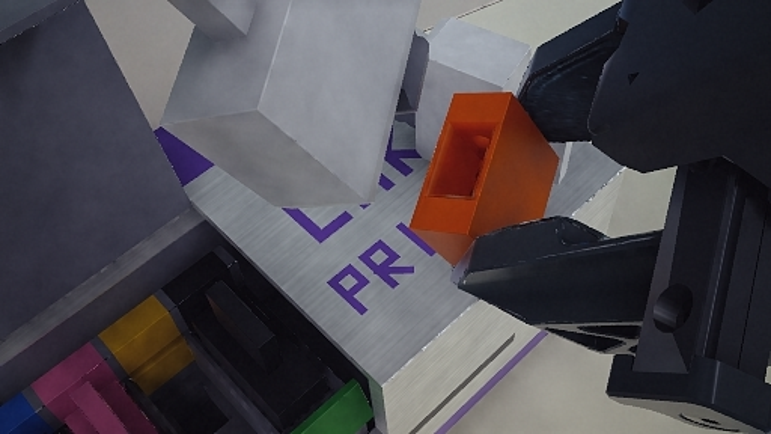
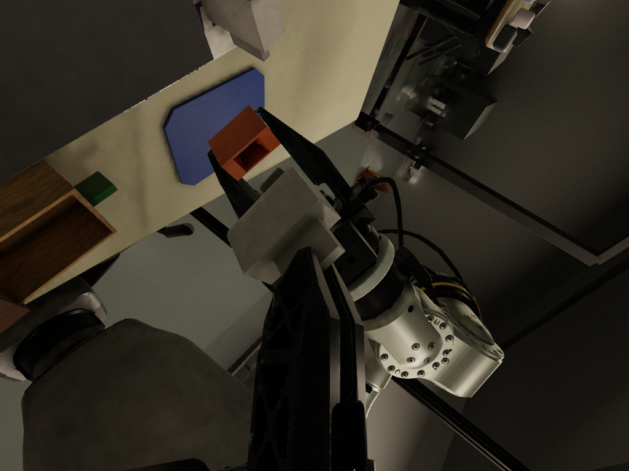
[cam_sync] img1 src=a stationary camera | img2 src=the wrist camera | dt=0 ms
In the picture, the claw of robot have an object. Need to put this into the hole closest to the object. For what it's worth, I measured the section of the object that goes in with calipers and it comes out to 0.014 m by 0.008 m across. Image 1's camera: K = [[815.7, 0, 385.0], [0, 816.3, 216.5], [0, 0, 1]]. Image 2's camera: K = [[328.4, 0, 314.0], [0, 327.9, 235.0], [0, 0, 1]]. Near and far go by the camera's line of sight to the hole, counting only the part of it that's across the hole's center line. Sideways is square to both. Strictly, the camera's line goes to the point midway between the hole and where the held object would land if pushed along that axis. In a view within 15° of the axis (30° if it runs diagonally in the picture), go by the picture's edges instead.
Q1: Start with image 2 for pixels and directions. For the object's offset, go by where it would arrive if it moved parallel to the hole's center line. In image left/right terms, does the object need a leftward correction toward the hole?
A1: Yes
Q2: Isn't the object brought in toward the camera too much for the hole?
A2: No
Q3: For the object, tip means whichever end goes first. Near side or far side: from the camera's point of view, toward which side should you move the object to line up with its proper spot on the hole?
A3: Near side
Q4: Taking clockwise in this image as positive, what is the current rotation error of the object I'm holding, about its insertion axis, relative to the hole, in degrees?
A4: -7°
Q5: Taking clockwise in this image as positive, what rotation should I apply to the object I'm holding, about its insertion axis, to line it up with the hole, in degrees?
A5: +7°
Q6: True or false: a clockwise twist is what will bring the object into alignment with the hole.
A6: True
